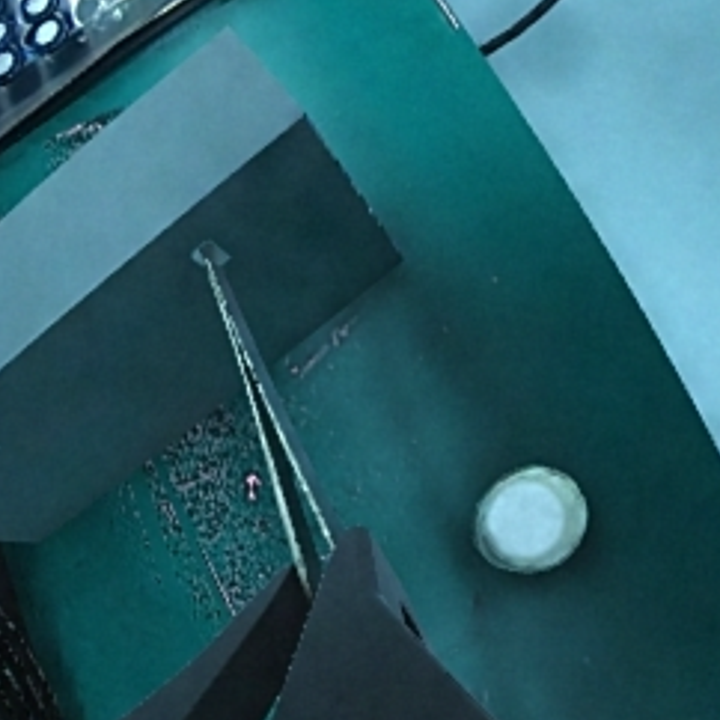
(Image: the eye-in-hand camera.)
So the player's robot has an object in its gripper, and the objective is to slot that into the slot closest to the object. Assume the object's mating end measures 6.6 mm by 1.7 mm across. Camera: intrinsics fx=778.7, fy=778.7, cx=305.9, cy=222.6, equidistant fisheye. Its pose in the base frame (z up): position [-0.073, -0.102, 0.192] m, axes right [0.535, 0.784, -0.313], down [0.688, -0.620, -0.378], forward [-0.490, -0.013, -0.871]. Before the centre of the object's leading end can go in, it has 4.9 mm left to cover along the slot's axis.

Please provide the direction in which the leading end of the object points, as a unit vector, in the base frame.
[-0.98, 0.21, 0.01]

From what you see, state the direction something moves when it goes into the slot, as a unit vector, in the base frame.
[-1.00, 0.00, 0.00]

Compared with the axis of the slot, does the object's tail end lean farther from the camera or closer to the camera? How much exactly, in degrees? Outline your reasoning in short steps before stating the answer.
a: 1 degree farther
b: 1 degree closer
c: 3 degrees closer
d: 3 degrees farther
If it were straight, the object would be seen about 59° from end-on
It's seen about 62° from end-on
Its tail end leans 62 - 59 = 3° farther from the camera, so its leading end points closer to the camera
Answer: d

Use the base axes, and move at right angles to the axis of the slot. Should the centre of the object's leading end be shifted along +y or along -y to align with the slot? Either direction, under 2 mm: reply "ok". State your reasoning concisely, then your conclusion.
Move right ≈ 0.5 mm, along [0.00, 0.99, -0.16]
Move farther from the camera ≈ 5.0 mm, along [0.00, -0.16, -0.99]
y: 0.5 × 0.99 + 5.0 × -0.16 = -0.3 mm
Answer: ok

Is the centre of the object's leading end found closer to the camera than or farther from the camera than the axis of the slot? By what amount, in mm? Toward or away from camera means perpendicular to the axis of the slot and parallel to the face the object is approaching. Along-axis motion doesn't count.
Closer, 5.0 mm

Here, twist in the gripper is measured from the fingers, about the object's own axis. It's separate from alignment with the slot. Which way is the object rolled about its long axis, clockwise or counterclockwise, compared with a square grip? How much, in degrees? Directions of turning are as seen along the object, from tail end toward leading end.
Hard to tell from this view: somewhere between 13 degrees clockwise and 26 degrees counterclockwise. A closer look or another angle would help.

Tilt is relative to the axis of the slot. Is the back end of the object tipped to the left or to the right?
left

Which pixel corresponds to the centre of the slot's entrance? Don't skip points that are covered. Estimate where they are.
(210, 256)

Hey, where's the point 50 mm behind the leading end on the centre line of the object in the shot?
(311, 520)

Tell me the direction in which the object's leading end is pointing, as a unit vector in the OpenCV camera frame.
[-0.36, -0.80, 0.47]

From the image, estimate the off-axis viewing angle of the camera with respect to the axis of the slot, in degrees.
58 degrees

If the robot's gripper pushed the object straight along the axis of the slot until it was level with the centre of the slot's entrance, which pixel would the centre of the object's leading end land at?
(200, 246)
